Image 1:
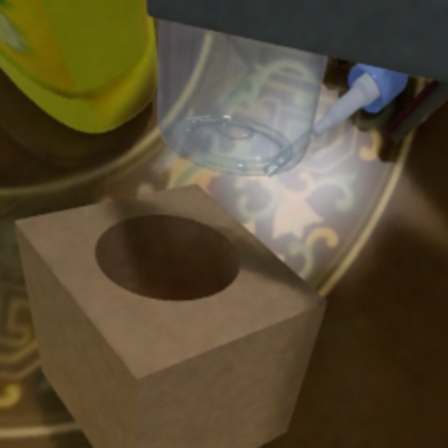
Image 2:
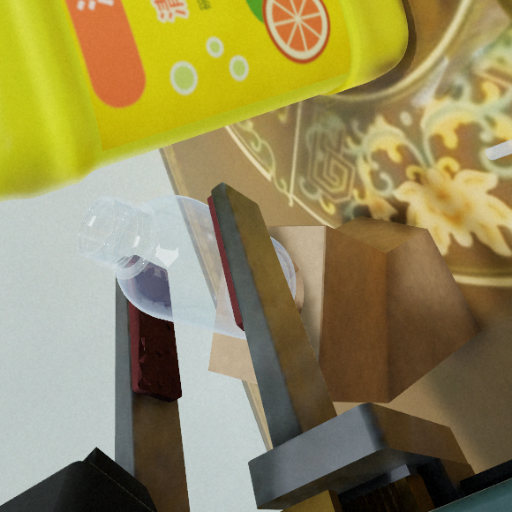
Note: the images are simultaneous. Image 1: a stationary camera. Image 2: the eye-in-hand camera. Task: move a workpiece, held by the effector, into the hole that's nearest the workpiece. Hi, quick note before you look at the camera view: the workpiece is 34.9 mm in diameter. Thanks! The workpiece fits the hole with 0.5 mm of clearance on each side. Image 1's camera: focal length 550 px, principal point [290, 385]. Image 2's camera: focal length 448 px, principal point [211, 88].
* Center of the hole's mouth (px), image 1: [169, 254]
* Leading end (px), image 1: [233, 146]
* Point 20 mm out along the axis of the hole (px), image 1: [173, 181]
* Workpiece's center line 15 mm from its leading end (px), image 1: [241, 76]
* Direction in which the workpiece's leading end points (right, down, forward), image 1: [-0.18, 0.70, 0.69]
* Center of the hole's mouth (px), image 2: [266, 292]
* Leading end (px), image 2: [258, 286]
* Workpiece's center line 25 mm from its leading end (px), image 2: [213, 269]
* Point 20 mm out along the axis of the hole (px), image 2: [236, 284]
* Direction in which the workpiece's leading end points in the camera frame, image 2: [0.65, 0.48, 0.59]
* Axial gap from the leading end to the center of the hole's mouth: 26.2 mm
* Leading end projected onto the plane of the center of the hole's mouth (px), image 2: [298, 297]
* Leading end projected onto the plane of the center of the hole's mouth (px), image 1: [221, 241]

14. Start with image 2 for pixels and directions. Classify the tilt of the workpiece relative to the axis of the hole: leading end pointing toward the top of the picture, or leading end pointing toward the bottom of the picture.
Down

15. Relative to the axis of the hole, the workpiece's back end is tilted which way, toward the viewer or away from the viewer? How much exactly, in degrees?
1.0 deg toward

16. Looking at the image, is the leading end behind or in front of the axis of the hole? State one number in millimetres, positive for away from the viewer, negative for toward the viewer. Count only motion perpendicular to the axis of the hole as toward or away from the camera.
-15.6

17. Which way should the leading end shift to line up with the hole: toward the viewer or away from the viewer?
Away
